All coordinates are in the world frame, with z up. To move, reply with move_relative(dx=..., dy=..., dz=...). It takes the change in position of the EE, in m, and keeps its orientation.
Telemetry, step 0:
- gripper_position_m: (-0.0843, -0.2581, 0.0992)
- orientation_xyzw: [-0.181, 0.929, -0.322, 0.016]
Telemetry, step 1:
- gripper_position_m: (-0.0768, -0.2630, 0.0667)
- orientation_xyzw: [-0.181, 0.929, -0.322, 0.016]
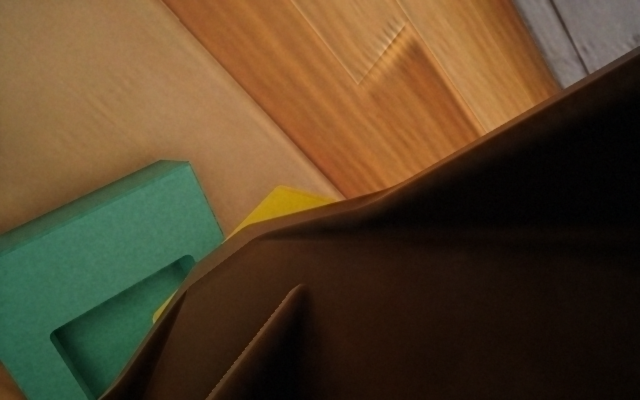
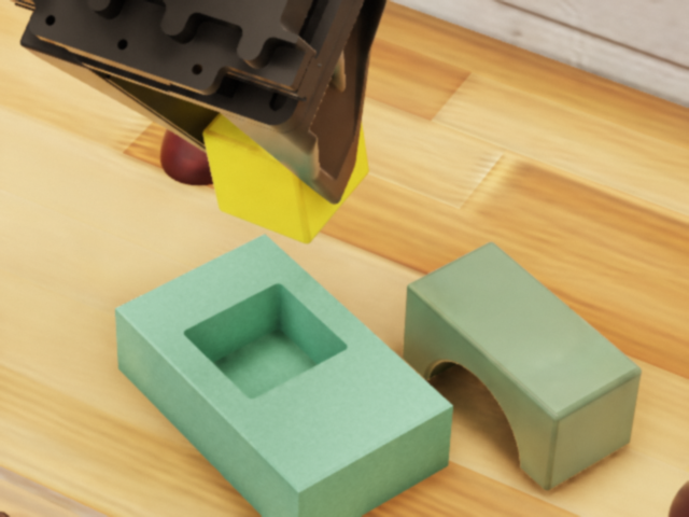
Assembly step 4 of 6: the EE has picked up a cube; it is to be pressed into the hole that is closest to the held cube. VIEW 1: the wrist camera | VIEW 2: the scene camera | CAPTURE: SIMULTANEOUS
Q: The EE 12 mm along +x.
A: move_relative(dx=0.0120, dy=0.0000, dz=0.0000)
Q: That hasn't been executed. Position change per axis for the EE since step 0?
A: (0.0075, -0.0049, -0.0325)
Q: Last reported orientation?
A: [-0.181, 0.929, -0.322, 0.016]
